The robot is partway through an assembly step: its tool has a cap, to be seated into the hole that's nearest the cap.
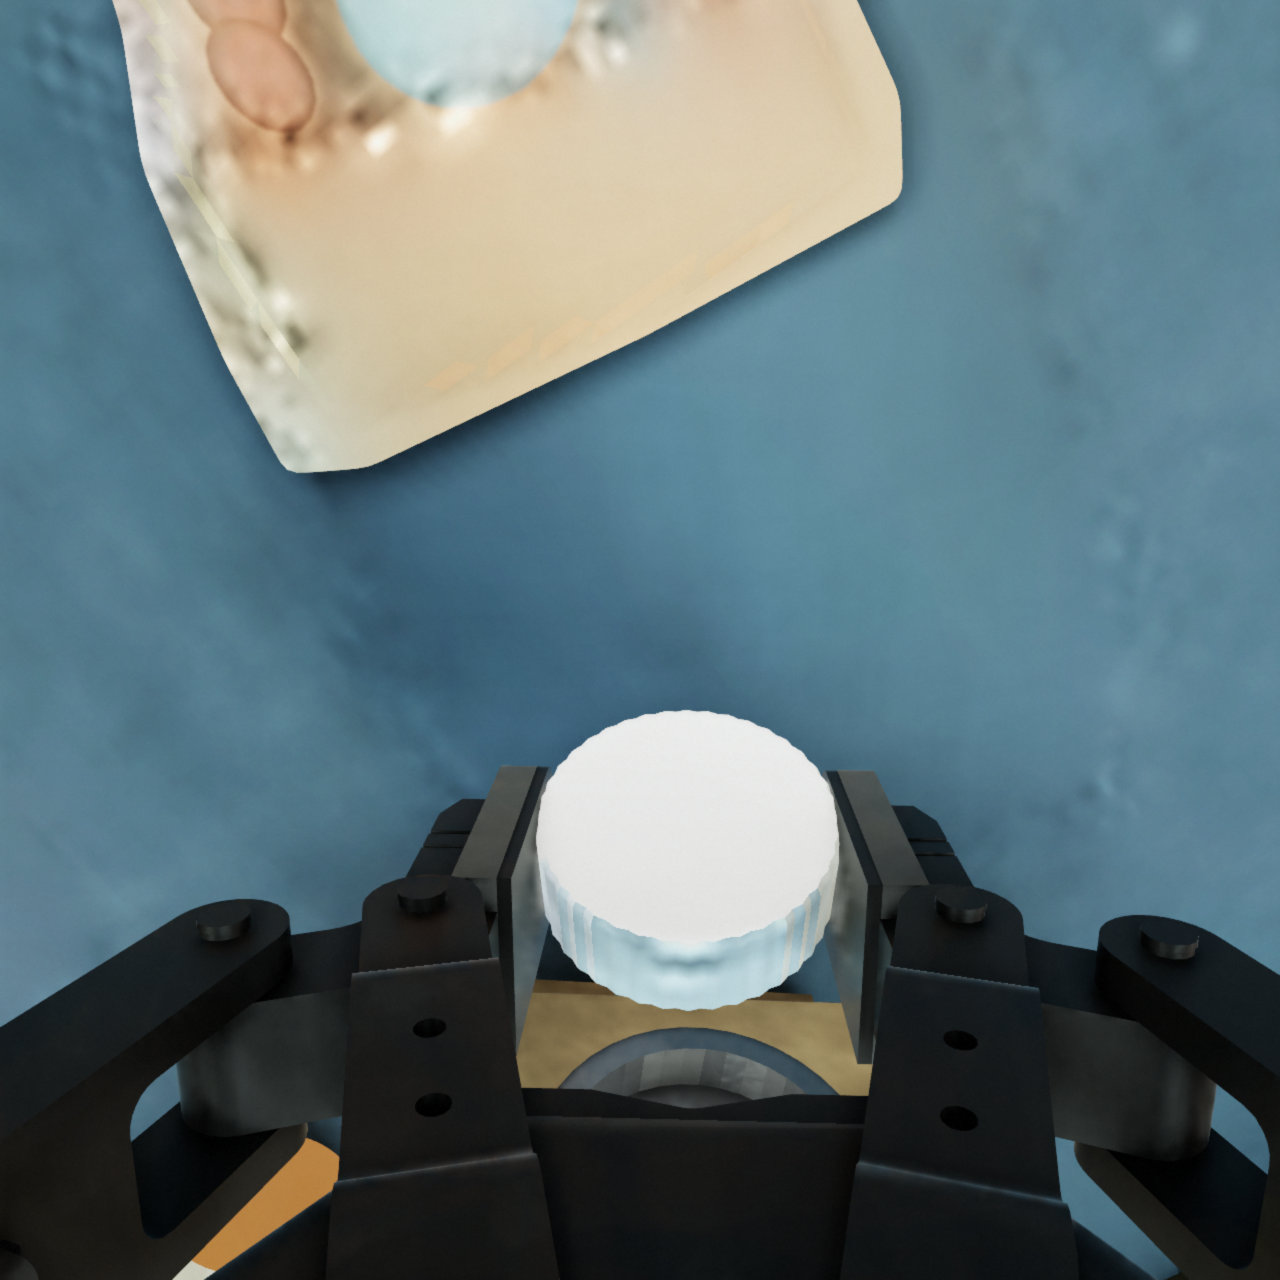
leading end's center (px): [686, 881]
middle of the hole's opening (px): [709, 1172]
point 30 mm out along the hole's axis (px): [741, 1027]
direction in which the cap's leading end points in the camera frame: [0.02, 0.75, 0.66]
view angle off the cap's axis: 37 degrees
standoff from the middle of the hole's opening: 40 mm
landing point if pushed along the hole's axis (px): [653, 1076]
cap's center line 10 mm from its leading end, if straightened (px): [696, 823]
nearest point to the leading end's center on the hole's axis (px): [753, 972]
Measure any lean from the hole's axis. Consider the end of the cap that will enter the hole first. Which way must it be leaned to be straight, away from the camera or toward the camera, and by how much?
Toward the camera, 12°
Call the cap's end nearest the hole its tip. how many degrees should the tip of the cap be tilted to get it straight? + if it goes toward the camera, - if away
+12°
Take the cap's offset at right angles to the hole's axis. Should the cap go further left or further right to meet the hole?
right
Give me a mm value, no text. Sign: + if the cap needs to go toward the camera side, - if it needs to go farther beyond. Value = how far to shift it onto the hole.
14
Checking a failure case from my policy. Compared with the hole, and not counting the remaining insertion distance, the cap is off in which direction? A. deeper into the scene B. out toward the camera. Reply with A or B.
A
